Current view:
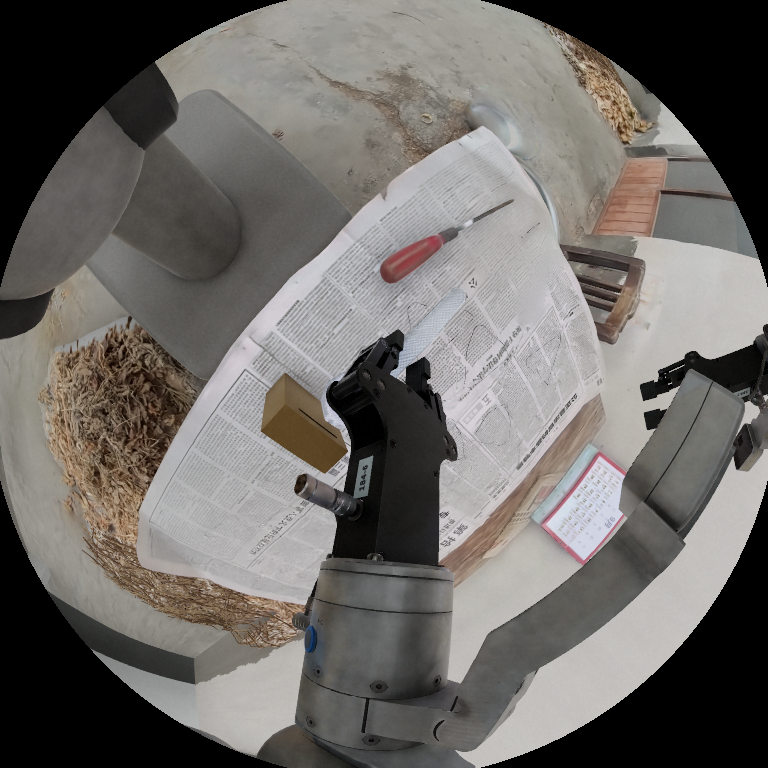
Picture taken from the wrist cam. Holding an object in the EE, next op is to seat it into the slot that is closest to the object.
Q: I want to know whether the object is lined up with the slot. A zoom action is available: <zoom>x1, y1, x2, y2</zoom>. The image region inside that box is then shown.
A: <zoom>250, 290, 460, 500</zoom>
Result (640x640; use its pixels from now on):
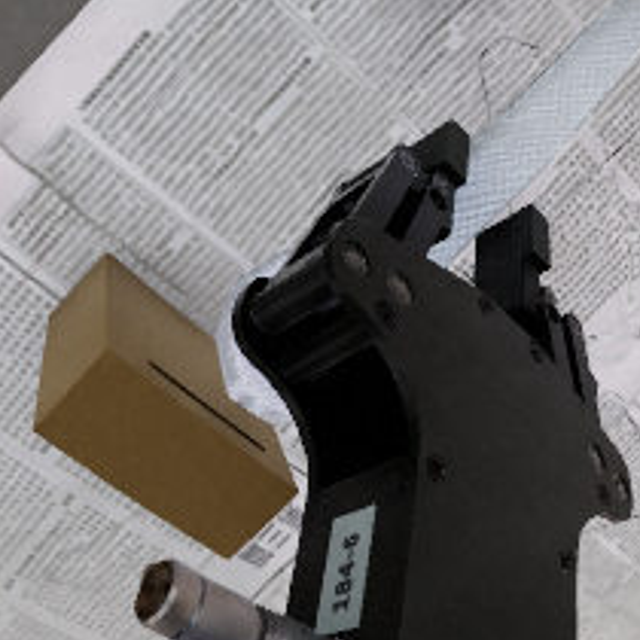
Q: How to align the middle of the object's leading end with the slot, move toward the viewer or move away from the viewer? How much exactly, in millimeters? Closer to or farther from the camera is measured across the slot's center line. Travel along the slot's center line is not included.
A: Unclear from this view: probably between 0.0 mm and 13.0 mm away. I'd look again from closer, or from another side.
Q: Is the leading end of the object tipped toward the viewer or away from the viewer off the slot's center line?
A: Away
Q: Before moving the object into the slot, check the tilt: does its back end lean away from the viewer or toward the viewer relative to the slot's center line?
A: Toward
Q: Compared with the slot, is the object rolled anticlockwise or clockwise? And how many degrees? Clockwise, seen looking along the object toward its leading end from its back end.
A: Clockwise, 1°
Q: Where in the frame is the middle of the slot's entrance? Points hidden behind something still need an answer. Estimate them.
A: (208, 408)
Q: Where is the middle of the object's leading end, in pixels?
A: (246, 409)
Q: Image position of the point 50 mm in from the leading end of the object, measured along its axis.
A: (381, 274)
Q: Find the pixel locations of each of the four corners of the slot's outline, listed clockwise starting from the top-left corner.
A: (147, 358), (264, 447), (266, 454), (148, 364)
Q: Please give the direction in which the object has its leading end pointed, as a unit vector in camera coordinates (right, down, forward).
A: [-0.71, 0.70, 0.12]
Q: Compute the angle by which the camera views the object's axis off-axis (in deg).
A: 69°
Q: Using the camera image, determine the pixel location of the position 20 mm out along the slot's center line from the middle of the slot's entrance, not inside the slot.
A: (259, 357)
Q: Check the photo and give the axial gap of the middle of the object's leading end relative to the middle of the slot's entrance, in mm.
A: 9.3 mm
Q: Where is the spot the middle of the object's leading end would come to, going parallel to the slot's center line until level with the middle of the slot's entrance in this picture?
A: (222, 433)
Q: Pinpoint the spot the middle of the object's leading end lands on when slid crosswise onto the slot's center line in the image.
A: (231, 384)
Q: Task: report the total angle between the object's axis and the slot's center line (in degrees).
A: 6°
